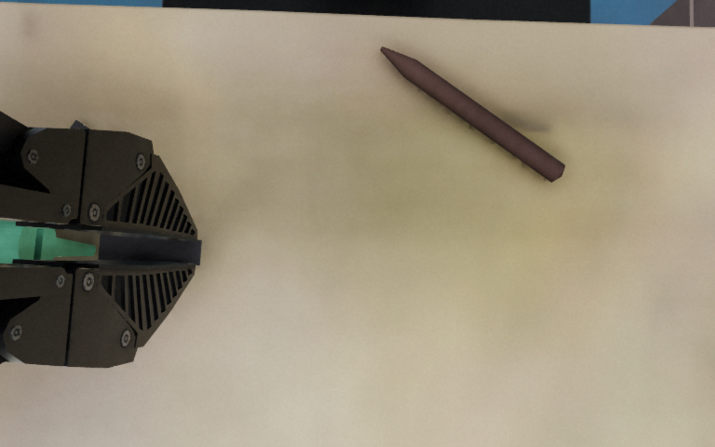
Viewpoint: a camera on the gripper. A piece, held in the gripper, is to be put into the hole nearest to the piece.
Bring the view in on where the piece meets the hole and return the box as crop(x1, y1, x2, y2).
crop(20, 160, 210, 350)
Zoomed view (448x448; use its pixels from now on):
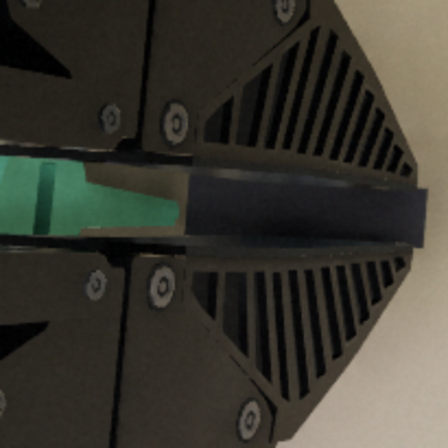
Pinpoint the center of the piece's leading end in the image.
(188, 204)
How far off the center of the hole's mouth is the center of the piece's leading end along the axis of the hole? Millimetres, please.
24 mm
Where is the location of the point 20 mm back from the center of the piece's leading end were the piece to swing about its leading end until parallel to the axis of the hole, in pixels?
(310, 210)
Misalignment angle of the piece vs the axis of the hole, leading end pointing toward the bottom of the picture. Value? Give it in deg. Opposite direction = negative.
0
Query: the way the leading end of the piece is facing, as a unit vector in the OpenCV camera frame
[-0.99, -0.06, -0.10]
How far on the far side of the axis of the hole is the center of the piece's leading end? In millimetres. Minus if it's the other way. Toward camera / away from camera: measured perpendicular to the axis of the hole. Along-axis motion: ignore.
0
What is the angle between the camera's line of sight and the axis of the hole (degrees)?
59
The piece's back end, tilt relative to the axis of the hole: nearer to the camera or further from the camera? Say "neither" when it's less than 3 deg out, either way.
further
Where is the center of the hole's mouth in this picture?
(44, 201)
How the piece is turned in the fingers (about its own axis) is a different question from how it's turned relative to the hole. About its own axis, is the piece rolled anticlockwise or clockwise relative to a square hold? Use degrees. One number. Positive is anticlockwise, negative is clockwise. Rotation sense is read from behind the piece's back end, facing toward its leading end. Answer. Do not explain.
+1
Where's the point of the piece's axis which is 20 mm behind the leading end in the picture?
(314, 211)
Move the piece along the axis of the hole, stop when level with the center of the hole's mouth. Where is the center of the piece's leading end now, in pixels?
(43, 196)
